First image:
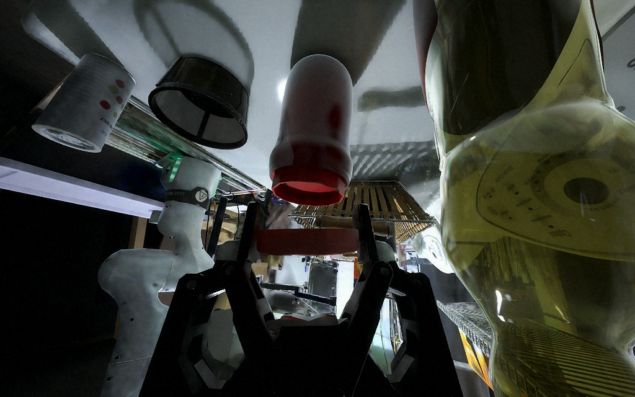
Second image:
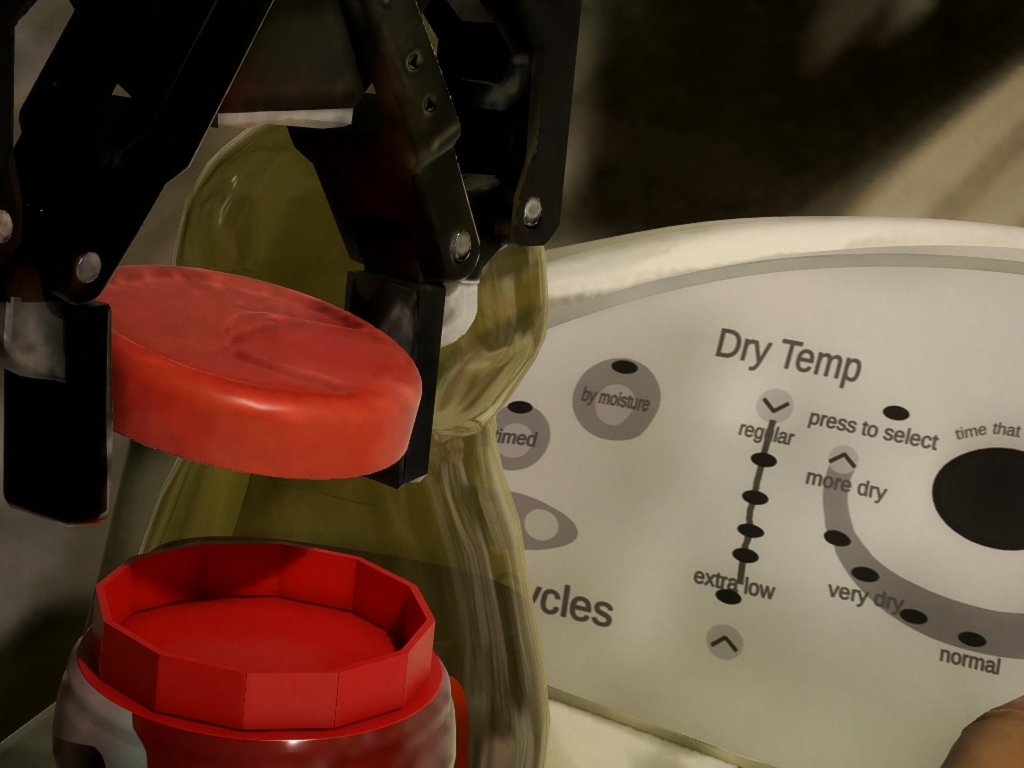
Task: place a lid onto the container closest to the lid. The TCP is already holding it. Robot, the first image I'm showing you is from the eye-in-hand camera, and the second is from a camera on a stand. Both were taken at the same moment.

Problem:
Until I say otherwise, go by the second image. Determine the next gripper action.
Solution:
Tilt the lid's rear end 10 deg to the left, pivoting on its leading end. Move the lid 9 mm to the right and 16 mm toward the viewer. Then guide it straight on.
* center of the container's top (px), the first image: (307, 195)
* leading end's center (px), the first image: (308, 230)
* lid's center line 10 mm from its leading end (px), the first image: (308, 245)
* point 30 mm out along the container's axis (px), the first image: (303, 232)
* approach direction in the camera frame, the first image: [0.09, -0.94, 0.33]
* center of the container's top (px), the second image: (265, 602)
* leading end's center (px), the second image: (226, 400)
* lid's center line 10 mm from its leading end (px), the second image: (239, 348)
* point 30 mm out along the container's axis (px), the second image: (278, 438)
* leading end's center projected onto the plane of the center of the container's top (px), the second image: (215, 563)
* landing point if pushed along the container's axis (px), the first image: (312, 187)
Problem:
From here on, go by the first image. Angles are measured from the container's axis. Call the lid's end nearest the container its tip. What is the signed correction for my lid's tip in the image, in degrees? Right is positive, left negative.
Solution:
6°
